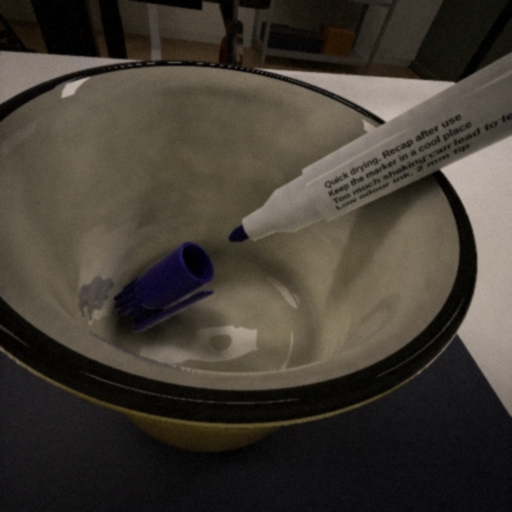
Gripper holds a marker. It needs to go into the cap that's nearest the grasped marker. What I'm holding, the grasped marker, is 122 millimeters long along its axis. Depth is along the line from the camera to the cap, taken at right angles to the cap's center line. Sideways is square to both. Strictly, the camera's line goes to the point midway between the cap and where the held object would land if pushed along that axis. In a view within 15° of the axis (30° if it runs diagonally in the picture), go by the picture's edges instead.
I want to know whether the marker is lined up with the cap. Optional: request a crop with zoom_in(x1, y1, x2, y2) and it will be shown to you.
zoom_in(140, 120, 350, 330)
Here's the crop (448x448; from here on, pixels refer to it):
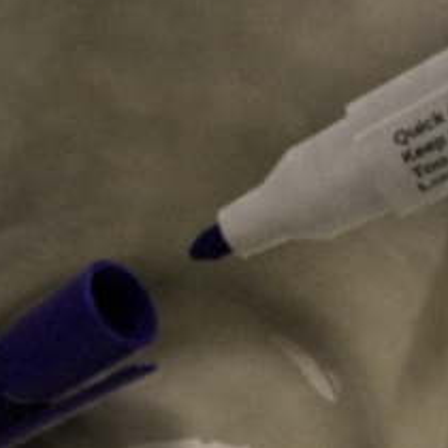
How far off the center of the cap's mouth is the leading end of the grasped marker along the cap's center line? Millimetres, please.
17 mm
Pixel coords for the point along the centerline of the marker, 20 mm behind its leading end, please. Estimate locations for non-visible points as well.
x=314, y=192
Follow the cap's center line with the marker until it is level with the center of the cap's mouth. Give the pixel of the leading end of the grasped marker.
x=109, y=308
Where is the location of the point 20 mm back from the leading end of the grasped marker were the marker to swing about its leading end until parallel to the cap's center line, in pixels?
x=306, y=179
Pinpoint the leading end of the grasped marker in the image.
x=190, y=255
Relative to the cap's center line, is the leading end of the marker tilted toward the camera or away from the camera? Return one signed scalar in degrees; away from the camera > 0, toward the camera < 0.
-1
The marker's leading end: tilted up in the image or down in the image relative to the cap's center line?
Up
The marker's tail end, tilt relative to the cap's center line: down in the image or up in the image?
Down
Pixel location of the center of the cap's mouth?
x=123, y=302
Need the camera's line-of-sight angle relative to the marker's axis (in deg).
62°
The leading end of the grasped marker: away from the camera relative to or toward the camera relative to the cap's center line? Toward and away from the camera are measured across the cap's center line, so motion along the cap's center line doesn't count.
Toward
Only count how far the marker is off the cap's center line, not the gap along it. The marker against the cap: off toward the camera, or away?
toward the camera
